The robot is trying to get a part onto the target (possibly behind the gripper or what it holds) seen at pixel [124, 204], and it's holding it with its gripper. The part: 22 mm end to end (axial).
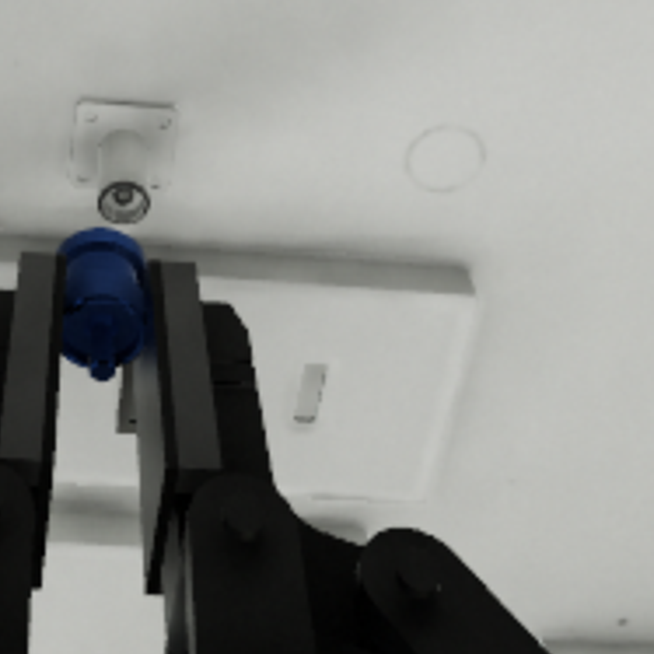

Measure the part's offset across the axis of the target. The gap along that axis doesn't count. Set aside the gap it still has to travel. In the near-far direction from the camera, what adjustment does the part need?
Move it nearer the camera.

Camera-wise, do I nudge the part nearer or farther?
nearer

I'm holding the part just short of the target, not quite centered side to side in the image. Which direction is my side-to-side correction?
Rightward.

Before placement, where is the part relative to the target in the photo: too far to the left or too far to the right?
It's too far to the left.
